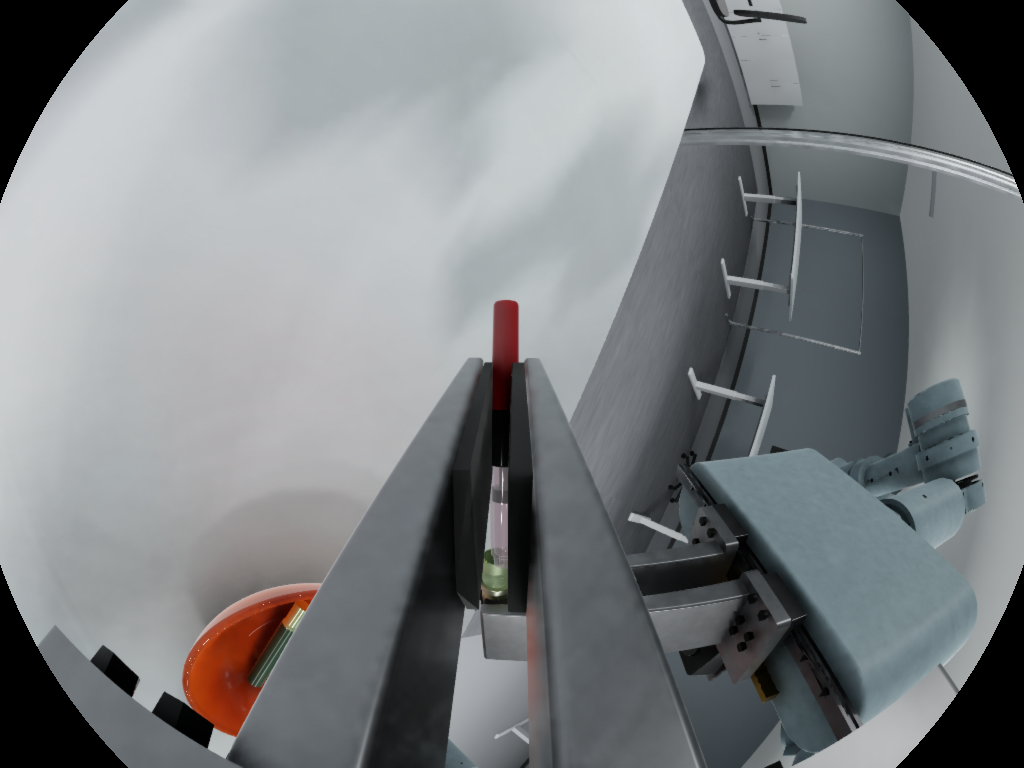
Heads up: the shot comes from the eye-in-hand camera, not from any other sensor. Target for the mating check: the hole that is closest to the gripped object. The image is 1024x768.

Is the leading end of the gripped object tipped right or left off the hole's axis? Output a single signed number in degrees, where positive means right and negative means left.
0
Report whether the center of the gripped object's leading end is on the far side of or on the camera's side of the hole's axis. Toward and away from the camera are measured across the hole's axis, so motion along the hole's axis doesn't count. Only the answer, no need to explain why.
camera's side
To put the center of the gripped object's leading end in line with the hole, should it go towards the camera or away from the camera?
away
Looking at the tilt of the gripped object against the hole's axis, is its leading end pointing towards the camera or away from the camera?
towards
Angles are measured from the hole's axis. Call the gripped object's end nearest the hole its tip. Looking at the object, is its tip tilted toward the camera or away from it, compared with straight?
toward
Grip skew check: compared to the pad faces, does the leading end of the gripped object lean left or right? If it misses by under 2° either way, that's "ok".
ok
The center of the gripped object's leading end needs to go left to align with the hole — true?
yes
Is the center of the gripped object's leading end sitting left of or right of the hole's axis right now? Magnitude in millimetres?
2 mm right
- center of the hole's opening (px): x=496, y=556
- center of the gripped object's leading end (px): x=504, y=563
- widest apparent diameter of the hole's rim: 24 px
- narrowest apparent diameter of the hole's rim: 16 px
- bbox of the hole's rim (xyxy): [484, 548, 508, 564]
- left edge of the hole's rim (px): x=484, y=556
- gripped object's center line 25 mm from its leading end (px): x=504, y=480
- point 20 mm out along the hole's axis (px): x=495, y=503
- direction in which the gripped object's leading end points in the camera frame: [-0.01, 1.00, 0.03]
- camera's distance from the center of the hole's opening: 11.6 cm
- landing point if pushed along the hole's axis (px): x=503, y=572
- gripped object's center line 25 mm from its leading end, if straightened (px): x=504, y=492
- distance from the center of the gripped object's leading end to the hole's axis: 7 mm
